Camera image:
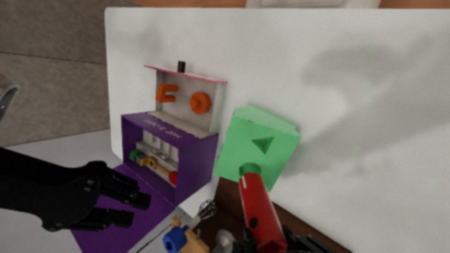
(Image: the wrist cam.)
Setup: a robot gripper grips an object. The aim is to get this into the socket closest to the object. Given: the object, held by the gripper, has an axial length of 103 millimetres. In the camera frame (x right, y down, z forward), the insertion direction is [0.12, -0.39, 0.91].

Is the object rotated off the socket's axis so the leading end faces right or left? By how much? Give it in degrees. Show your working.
Leading end at (248, 174)
50 mm back along its center line: (256, 202)
If it were straight, that would be at (248, 200)
The difference has a component of 7.3 px right
At about 0.8 px/mm, that's 7.3 / 0.8 = 9.1 mm
Its rear end leans asin(9.1 / 50) = 10° that way, so its leading end points left
Answer: left, 10 degrees

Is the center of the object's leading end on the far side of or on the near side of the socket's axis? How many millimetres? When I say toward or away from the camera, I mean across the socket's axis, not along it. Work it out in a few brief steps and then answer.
Leading end at (248, 174), socket at (250, 171)
Gap along the axis ≈ 11.6 mm
Pushed straight in, it lands at (248, 169)
Its miss has a component of 2.5 px to the near side
Scale that way ≈ 0.5 px/mm
Offset = 2.5 / 0.5 = 5.0 mm
Answer: near side, 5.0 mm

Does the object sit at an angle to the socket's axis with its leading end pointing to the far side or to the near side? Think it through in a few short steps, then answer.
Leading end at (248, 174)
50 mm back along its center line: (256, 202)
If it were straight, that would be at (248, 200)
The difference has a component of 2.3 px to the far side
At about 0.59 px/mm, that's 2.3 / 0.59 = 3.9 mm
Its rear end leans asin(3.9 / 50) = 4° that way, so its leading end points to the near side
Answer: near side

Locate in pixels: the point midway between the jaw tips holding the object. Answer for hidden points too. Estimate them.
(265, 235)

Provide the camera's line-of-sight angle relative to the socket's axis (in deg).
39 degrees

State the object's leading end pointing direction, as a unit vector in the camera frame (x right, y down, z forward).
[-0.07, -0.44, 0.89]
